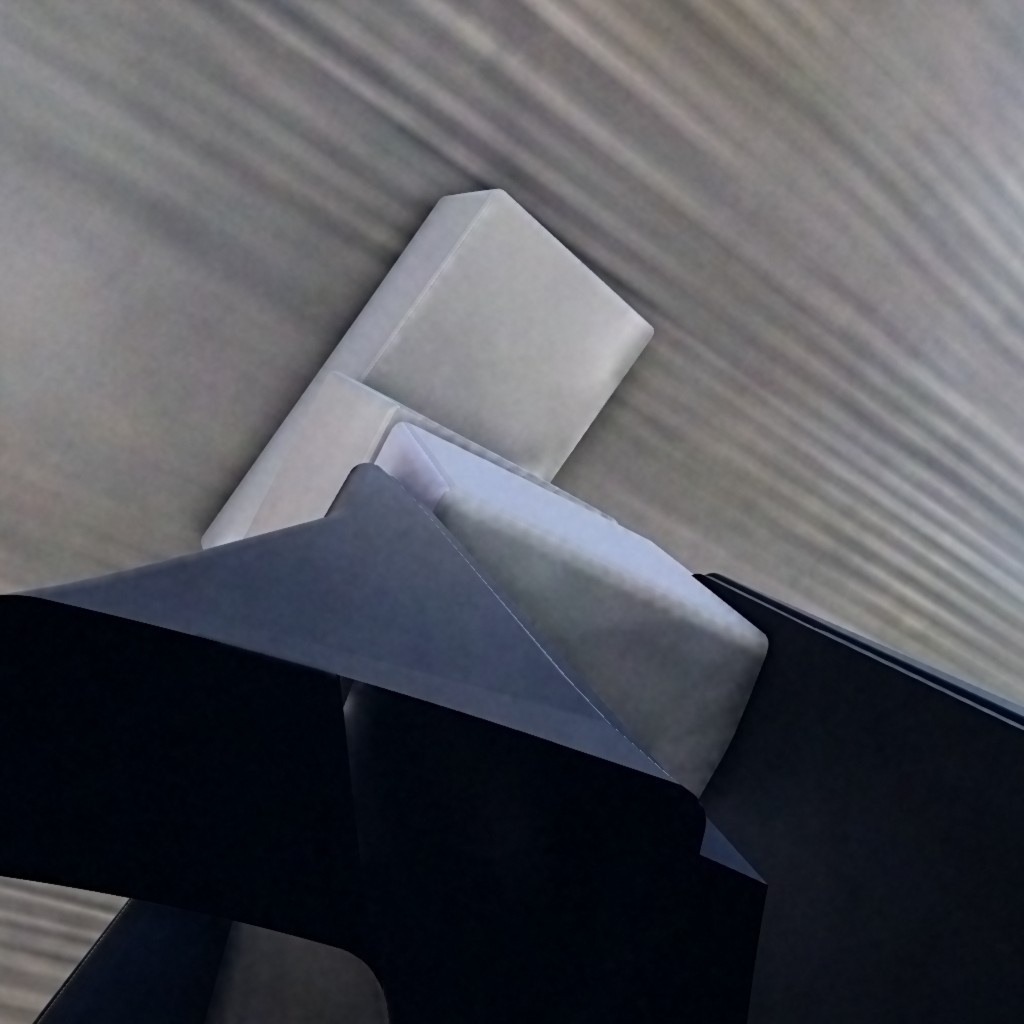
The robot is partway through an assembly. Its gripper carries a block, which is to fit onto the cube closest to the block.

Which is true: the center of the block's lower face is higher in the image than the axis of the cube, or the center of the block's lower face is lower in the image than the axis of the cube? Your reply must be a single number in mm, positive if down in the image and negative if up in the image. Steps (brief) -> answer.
Leading end at (462, 615), cube at (453, 597)
Gap along the axis ≈ 3.9 mm
Pushed straight on, it lands at (450, 601)
Its miss has a component of 3.7 px down in the image
Scale that way ≈ 9.28 px/mm
Offset = 3.7 / 9.28 = 0.4 mm
Answer: 0.4
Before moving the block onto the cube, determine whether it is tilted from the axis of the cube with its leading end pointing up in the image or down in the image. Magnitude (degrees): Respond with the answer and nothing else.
down, 2 degrees
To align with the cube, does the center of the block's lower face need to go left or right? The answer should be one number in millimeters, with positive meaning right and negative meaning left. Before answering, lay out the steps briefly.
Leading end at (462, 615), cube at (453, 597)
Gap along the axis ≈ 3.9 mm
Pushed straight on, it lands at (450, 601)
Its miss has a component of 3.2 px left
Scale that way ≈ 9.48 px/mm
Offset = 3.2 / 9.48 = 0.3 mm
Answer: 0.3
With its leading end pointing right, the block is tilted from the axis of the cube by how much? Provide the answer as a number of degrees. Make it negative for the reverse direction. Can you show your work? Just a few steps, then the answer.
Leading end at (462, 615)
10 mm back along its center line: (481, 653)
If it were straight, that would be at (500, 653)
The difference has a component of 18.3 px left
At about 10.7 px/mm, that's 18.3 / 10.7 = 1.7 mm
Its tail end leans asin(1.7 / 10) = 10° that way, so its leading end points right
Answer: 10
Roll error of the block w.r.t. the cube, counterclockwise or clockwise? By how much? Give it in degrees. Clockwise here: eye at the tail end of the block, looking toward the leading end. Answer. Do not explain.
counterclockwise, 2 degrees
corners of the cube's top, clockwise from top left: (398, 402), (631, 526), (500, 766), (253, 677)
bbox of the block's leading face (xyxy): [257, 413, 658, 792]
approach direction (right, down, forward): [-0.38, -0.25, 0.89]
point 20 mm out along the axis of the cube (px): (530, 676)
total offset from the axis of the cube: 0.5 mm
